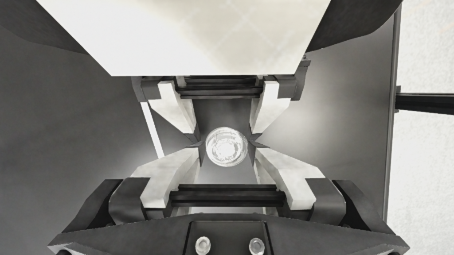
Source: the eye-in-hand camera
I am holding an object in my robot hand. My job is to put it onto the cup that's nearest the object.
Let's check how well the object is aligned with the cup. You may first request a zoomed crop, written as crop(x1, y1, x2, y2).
crop(160, 90, 260, 190)
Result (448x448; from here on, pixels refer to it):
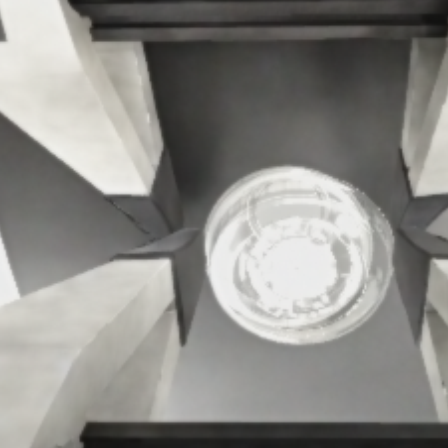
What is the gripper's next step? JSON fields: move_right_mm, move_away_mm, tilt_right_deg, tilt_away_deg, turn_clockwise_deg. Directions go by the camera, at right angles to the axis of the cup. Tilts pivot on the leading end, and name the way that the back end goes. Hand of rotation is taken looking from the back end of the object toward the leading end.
{"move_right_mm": -3.0, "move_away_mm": 0.0, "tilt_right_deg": 1, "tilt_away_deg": -12, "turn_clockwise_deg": 0}
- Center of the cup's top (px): [287, 250]
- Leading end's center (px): [299, 258]
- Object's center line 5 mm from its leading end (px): [299, 269]
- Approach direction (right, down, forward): [-0.01, -0.23, 0.97]
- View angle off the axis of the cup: 21°
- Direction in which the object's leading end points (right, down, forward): [0.00, -0.44, 0.90]
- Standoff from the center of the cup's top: 5.7 mm
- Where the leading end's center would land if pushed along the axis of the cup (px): [299, 250]
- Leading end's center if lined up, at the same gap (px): [287, 258]
